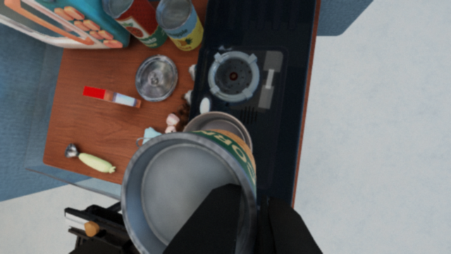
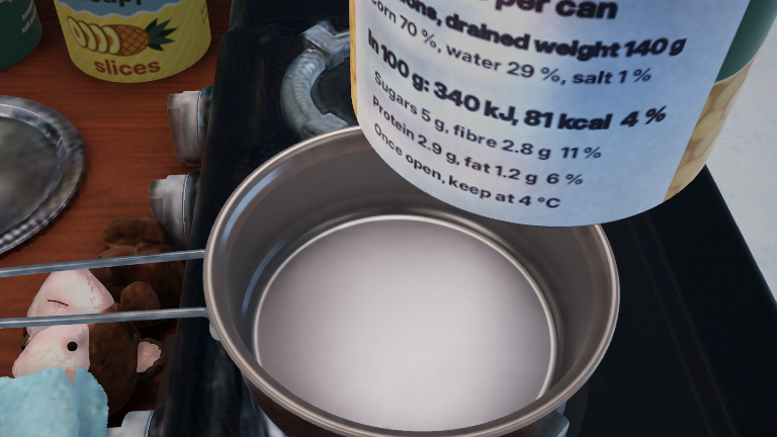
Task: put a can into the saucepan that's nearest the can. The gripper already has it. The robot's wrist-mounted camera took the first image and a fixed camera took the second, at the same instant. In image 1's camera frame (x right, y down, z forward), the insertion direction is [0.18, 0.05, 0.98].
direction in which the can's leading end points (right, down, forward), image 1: [0.22, -0.03, 0.98]
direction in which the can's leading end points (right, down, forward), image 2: [-0.01, 0.63, 0.78]
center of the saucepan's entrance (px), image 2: (413, 257)
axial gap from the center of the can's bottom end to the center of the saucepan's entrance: 5.36 cm
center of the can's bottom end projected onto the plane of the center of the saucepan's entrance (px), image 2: (491, 275)
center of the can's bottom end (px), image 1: (216, 167)
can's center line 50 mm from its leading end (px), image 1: (186, 201)
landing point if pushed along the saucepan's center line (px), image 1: (226, 156)
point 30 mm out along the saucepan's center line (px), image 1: (206, 152)
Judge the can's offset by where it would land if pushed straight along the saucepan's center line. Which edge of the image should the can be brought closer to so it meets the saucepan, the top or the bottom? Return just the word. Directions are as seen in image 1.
top
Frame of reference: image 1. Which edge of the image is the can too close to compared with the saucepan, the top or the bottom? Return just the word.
bottom
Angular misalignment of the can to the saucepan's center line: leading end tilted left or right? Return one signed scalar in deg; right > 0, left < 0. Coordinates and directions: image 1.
2.6
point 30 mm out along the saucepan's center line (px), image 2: (422, 163)
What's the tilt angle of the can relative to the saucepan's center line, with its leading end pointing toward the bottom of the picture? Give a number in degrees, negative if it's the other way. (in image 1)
-4.3
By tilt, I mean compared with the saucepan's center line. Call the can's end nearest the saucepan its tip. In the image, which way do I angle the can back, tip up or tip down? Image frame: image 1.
Tip down
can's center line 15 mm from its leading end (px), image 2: (545, 22)
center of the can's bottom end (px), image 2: (531, 89)
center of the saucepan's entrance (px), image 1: (213, 149)
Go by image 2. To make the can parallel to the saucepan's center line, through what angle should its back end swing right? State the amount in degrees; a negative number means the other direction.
0.8
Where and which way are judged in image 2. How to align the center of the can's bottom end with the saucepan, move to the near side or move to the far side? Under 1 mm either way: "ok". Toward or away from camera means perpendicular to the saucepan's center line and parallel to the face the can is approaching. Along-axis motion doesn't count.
far side
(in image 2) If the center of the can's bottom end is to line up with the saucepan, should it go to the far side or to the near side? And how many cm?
far side, 0.18 cm
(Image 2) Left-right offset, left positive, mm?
-18.6 mm
